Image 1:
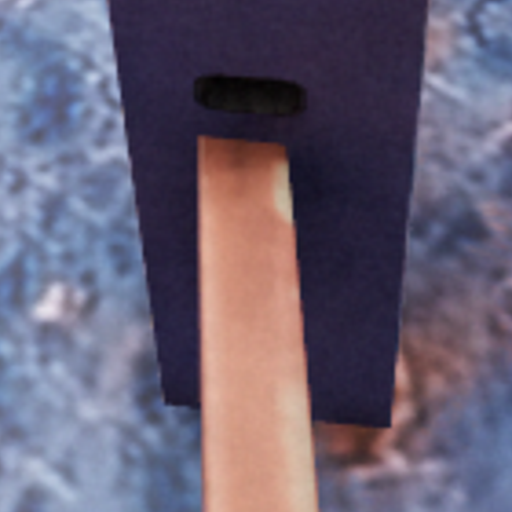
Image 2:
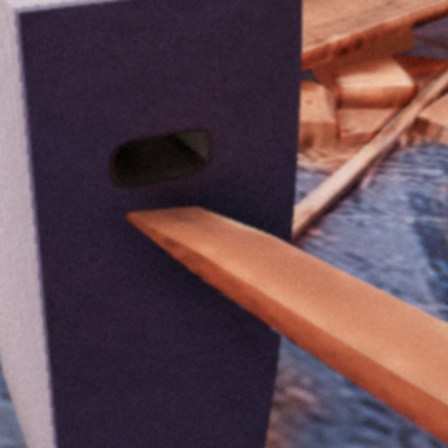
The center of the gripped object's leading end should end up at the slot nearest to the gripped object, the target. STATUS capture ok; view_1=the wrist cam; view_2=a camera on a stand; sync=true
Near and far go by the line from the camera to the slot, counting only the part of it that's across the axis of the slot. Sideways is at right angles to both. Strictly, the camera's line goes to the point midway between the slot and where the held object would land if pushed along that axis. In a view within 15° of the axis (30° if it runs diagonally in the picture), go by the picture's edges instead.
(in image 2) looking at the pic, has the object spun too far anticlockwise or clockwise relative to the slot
clockwise
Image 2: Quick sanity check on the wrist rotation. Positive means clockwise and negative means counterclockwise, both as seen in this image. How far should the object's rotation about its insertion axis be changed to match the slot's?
-11.9°
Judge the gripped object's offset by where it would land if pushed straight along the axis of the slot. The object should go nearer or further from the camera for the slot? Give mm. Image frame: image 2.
Nearer, 4.2 mm.
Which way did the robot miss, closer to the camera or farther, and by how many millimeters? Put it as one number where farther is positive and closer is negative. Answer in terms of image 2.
+4.2 mm
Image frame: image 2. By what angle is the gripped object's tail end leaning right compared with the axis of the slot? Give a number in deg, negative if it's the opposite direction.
9.6
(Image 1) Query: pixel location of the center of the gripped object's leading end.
(242, 142)
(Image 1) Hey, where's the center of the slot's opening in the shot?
(249, 95)
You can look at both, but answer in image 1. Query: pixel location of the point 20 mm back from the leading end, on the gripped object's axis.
(246, 271)
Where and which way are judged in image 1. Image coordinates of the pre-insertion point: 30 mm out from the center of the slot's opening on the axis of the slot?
(208, 303)
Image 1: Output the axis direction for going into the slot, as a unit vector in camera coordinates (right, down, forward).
[0.16, -0.79, 0.60]
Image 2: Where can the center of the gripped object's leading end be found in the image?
(163, 212)
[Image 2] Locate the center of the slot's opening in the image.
(162, 158)
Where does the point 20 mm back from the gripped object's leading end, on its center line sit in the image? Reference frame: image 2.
(275, 281)
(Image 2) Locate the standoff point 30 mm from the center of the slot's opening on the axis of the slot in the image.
(303, 291)
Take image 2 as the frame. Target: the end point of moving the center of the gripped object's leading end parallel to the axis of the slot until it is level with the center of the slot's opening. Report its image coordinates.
(156, 205)
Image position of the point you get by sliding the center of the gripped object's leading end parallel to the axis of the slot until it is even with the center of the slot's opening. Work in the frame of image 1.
(244, 130)
